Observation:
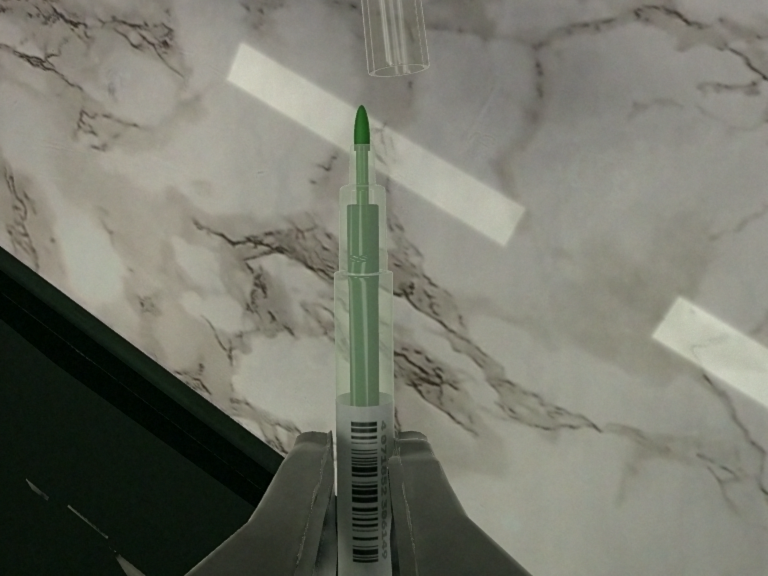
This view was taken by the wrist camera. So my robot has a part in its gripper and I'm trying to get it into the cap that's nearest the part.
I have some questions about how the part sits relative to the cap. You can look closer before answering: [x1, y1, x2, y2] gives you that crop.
[170, 10, 450, 290]
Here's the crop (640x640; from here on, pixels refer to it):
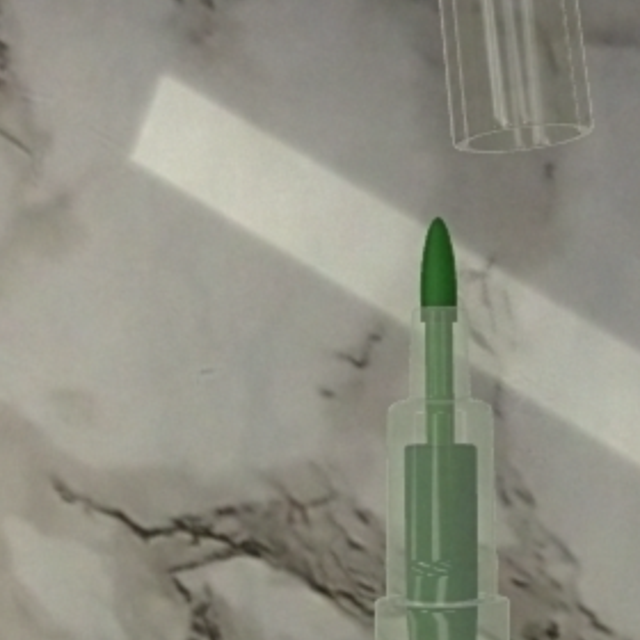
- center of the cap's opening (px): (523, 137)
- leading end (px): (437, 216)
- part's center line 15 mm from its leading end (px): (440, 432)
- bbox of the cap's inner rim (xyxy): [466, 125, 580, 149]
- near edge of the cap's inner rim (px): (523, 127)
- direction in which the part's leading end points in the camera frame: [-0.01, -0.99, -0.14]
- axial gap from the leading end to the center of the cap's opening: 6.2 mm
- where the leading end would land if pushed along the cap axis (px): (427, 127)
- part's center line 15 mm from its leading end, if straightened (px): (463, 430)
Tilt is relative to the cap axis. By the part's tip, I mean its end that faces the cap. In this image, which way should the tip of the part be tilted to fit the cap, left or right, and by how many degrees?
Left, 6 degrees
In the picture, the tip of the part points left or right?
right
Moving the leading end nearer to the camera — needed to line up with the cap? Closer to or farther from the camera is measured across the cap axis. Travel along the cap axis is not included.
no
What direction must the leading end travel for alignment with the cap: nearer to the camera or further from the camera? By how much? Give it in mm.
9.1 mm further
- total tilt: 7°
